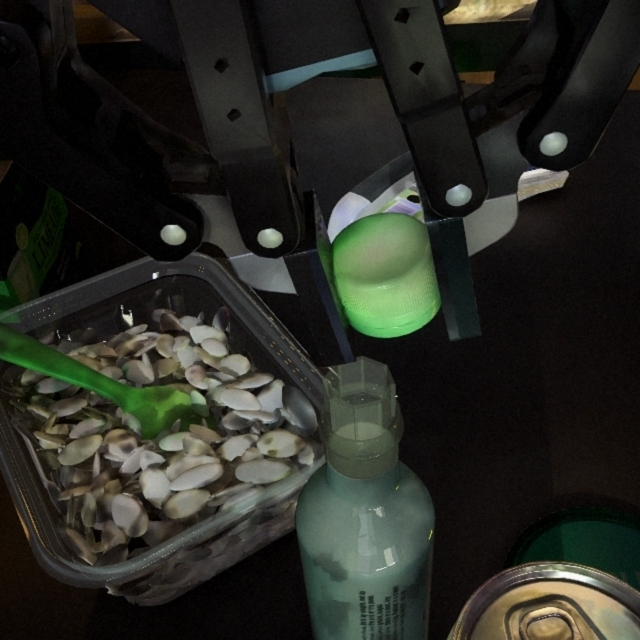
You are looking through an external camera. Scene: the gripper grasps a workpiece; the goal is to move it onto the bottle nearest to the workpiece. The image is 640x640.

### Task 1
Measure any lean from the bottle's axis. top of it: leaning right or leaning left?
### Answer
left
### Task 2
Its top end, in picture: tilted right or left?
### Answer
left
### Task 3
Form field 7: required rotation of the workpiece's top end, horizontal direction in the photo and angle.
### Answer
Right, 10.3°
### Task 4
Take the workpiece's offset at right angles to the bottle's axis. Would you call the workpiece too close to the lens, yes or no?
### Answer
Yes
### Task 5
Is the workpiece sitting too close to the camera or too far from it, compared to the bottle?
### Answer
Too close
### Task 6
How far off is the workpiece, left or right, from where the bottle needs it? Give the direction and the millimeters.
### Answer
9.4 mm right
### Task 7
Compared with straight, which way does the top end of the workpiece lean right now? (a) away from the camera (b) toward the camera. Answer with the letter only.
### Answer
b
